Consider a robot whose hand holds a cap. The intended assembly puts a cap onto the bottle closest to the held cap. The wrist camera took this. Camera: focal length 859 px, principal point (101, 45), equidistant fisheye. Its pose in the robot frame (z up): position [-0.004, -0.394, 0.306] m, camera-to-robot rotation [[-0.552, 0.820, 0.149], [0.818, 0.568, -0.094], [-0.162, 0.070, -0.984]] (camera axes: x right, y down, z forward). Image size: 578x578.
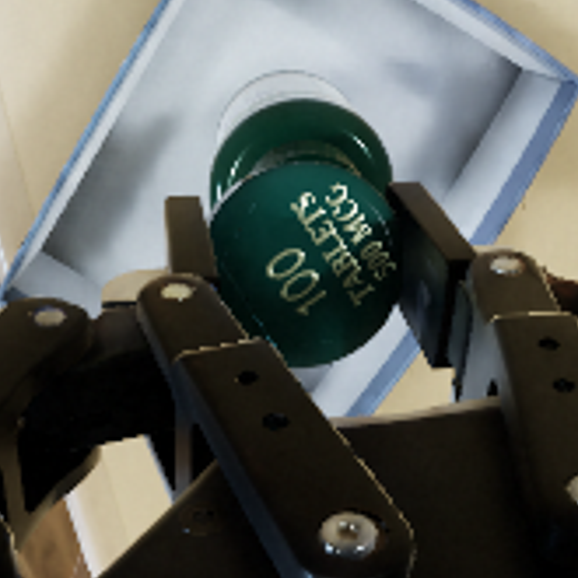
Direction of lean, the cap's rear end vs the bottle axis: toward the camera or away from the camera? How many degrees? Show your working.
Leading end at (291, 258)
10 mm back along its center line: (299, 263)
If it were straight, that would be at (293, 274)
The difference has a component of 9.3 px toward the camera
At about 4.77 px/mm, that's 9.3 / 4.77 = 1.9 mm
Its rear end leans asin(1.9 / 10) = 11° that way, so its leading end points away from the camera
Final answer: Toward, 11°
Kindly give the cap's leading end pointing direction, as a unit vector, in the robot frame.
[0.25, 0.04, -0.97]
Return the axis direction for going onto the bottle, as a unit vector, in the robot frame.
[0.00, 0.00, -1.00]
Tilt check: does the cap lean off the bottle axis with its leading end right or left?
Left
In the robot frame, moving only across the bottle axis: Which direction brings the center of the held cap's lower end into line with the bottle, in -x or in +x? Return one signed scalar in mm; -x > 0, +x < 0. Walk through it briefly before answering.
Move right ≈ 5.9 mm, along [-0.75, 0.66, 0.00]
Move away from the camera ≈ 0.4 mm, along [0.66, 0.75, 0.00]
x: 5.9 × -0.75 + 0.4 × 0.66 = -4.2 mm
Final answer: 4.2
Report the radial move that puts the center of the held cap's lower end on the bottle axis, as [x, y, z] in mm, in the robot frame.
[-4.2, 4.2, 0.0]
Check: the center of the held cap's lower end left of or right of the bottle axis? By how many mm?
Left, 5.9 mm
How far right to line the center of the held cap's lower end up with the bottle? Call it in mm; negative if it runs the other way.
5.9
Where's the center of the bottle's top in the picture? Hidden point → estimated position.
(309, 217)
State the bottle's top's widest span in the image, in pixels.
130 px
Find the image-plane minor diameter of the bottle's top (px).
122 px
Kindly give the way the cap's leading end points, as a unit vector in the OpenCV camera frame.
[0.05, 0.16, 0.99]
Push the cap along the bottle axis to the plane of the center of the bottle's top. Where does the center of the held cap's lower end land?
(284, 221)
